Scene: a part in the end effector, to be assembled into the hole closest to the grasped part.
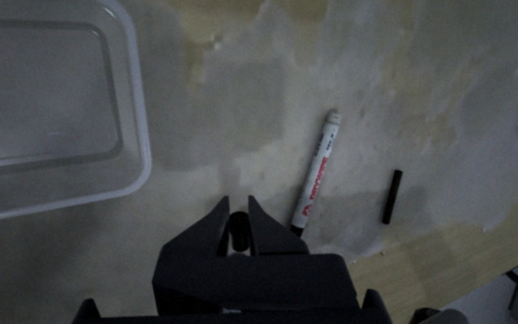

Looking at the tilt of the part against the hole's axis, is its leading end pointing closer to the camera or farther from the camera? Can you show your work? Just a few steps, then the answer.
If it were straight, the part would be seen about 60° from end-on
It's seen about 46° from end-on
Its rear end leans 60 - 46 = 14° closer to the camera, so its leading end points farther from the camera
Answer: Farther
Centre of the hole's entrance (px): (238, 257)
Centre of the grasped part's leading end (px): (240, 246)
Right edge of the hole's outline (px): (247, 258)
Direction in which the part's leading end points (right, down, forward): [0.01, 0.88, 0.48]
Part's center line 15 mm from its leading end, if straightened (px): (243, 225)
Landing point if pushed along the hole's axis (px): (238, 258)
